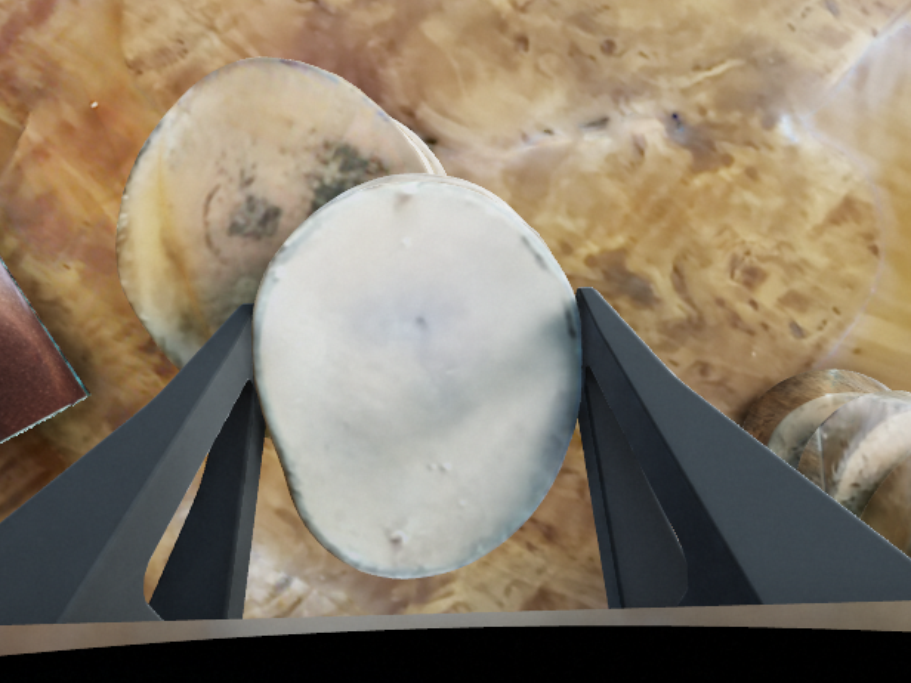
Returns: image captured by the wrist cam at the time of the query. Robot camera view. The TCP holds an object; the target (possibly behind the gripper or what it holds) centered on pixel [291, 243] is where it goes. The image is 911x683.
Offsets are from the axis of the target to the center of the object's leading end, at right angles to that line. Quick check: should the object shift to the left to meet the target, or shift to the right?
It should shift to the left.

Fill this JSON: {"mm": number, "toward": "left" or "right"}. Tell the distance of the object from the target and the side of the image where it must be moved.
{"mm": 26.0, "toward": "left"}

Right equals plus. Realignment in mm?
-26.0 mm

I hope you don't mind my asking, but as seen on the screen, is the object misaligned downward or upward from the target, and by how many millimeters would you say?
Downward, 23.5 mm

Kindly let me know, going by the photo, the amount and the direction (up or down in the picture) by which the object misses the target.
Down, 23.5 mm

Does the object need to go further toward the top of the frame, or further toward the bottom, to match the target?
Further toward the top

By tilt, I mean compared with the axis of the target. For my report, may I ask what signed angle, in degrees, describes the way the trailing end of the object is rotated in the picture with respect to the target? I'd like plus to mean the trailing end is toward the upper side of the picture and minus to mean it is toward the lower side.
-3.9°
